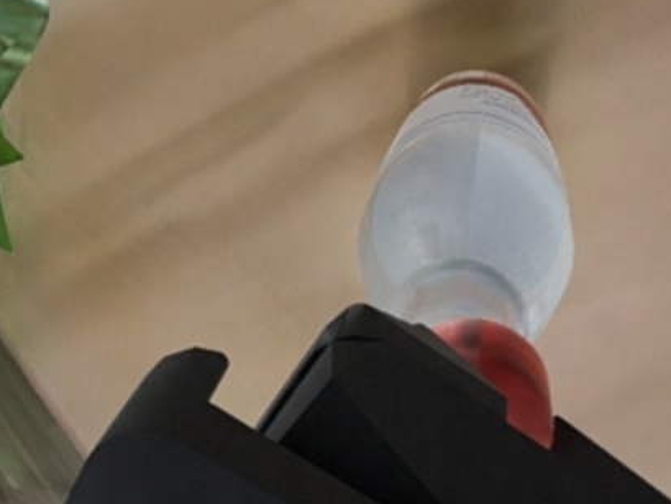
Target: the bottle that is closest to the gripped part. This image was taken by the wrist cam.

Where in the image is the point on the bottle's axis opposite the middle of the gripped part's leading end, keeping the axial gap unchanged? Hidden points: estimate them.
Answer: (453, 376)

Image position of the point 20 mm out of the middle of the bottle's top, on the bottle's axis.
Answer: (451, 404)

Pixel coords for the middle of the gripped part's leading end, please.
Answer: (470, 392)

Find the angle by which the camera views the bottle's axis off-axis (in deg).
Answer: 27 deg

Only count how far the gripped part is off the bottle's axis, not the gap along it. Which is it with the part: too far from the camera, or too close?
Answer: Too far from the camera, 4 mm.

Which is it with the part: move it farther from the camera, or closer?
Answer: Move it closer to the camera, 4 mm.

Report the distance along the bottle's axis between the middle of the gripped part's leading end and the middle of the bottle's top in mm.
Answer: 9 mm

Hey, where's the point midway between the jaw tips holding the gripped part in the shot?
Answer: (473, 396)

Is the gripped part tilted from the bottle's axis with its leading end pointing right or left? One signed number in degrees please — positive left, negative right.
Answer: 0

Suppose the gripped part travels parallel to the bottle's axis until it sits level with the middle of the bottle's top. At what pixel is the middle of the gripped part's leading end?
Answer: (471, 371)

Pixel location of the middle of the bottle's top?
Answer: (455, 355)
